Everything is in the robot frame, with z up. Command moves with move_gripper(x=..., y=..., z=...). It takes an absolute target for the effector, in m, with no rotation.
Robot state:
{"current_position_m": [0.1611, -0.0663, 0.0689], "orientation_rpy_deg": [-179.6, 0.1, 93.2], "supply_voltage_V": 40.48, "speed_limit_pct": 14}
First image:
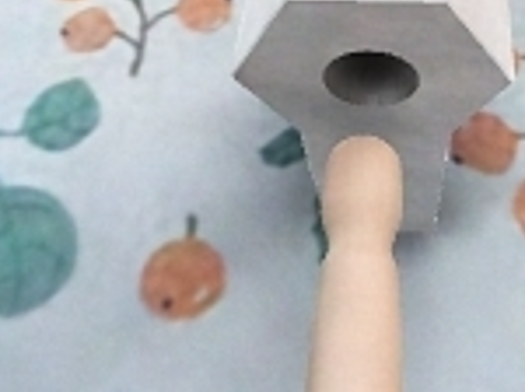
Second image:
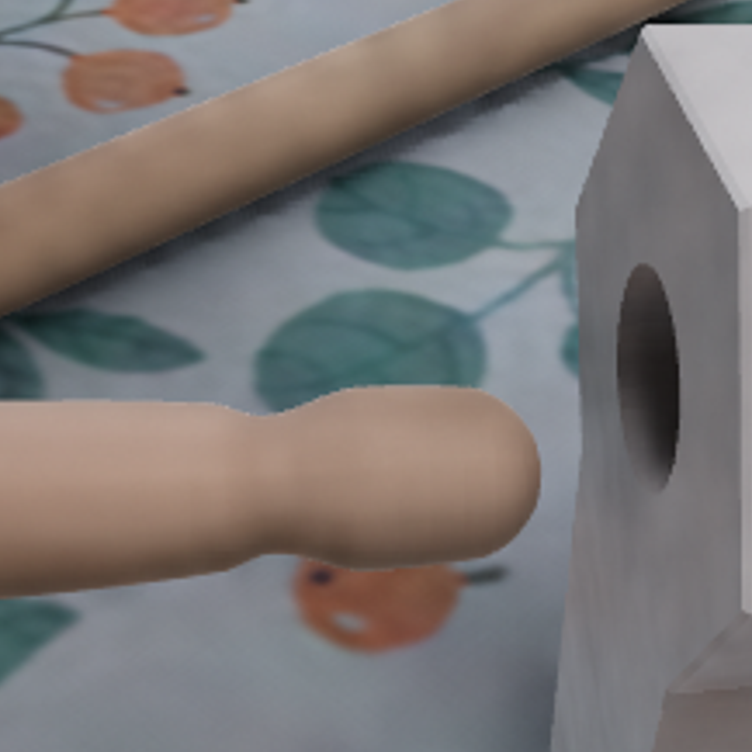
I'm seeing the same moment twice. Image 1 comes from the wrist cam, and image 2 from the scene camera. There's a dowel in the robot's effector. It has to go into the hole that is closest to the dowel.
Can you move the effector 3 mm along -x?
move_gripper(x=0.1581, y=-0.0663, z=0.0689)
